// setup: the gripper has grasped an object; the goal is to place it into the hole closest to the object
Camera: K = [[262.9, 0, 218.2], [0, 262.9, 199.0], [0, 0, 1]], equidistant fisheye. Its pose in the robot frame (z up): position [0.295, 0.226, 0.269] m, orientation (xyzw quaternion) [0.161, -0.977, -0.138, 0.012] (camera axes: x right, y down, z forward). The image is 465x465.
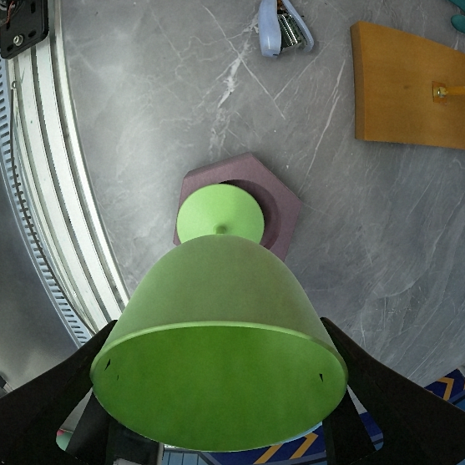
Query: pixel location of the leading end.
(220, 226)
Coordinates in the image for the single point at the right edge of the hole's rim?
(281, 221)
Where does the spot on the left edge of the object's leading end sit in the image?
(177, 228)
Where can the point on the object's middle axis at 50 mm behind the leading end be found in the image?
(220, 253)
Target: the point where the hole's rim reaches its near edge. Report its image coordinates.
(235, 179)
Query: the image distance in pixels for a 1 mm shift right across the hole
1.2
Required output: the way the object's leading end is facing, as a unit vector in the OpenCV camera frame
[0.01, -0.26, 0.96]
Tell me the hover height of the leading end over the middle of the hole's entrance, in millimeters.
2 mm
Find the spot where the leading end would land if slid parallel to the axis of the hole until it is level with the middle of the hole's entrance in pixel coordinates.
(220, 225)
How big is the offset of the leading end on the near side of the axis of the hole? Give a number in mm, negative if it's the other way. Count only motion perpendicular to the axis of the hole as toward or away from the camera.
-1
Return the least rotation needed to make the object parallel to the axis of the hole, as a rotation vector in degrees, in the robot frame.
[-1, 0, 0]
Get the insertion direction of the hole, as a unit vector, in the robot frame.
[0.00, 0.00, -1.00]
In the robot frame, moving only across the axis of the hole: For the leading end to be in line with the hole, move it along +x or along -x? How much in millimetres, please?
-x, 13 mm
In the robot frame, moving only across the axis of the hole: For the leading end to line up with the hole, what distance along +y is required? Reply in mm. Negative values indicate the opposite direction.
-6
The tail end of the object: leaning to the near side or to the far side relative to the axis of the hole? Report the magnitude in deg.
near side, 0.6°
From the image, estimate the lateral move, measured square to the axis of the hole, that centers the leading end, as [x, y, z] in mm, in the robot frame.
[-12.9, -5.8, 0.0]
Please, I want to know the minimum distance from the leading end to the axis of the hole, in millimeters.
14 mm
